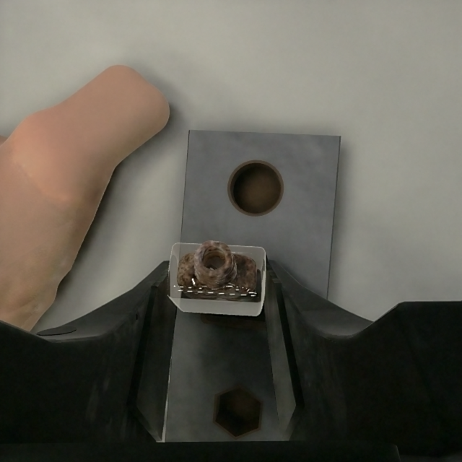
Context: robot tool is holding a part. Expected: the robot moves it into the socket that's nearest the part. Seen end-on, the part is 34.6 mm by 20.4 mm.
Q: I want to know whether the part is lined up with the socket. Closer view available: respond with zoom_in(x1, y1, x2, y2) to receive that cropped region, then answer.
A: zoom_in(140, 200, 350, 410)
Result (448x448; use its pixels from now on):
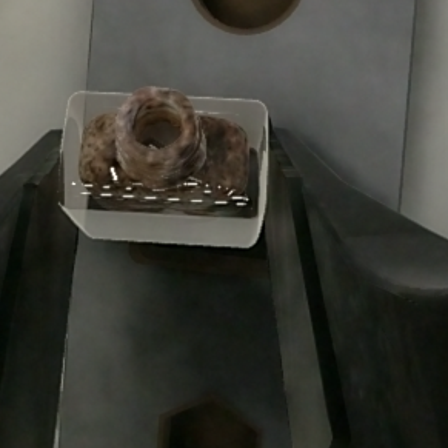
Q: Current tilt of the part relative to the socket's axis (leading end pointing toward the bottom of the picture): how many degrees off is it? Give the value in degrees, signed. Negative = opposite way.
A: +23
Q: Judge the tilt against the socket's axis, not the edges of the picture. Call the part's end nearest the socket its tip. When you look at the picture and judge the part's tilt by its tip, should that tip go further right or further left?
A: The tip should go further right.
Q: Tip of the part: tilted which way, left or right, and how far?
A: 6° to the left
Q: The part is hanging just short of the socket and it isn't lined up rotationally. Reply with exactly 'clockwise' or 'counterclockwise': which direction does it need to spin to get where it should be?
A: clockwise
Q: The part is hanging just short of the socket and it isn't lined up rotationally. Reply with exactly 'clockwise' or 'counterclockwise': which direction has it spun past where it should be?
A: counterclockwise
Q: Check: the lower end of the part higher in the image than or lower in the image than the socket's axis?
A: Higher
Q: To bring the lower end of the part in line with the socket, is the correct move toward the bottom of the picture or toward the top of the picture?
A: Down
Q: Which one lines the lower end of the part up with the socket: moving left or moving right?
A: Right
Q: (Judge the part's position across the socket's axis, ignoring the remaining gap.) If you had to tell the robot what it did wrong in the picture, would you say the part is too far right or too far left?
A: I'd say it's too far left.
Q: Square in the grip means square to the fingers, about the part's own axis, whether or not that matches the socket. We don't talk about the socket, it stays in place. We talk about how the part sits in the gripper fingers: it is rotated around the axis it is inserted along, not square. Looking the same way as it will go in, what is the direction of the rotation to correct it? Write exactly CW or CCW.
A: CCW
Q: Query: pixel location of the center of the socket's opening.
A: (226, 214)
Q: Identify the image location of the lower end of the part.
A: (173, 194)
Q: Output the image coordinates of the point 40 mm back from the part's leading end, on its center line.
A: (158, 134)
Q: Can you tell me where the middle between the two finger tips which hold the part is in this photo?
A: (168, 116)
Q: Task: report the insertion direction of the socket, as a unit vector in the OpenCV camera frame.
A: [0.14, 0.00, 0.99]
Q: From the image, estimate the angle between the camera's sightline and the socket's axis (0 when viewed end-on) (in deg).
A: 12°
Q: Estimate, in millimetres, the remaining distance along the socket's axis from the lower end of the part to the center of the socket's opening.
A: Unclear from nearly end-on: probably 0 to 12 mm. A side view would help.
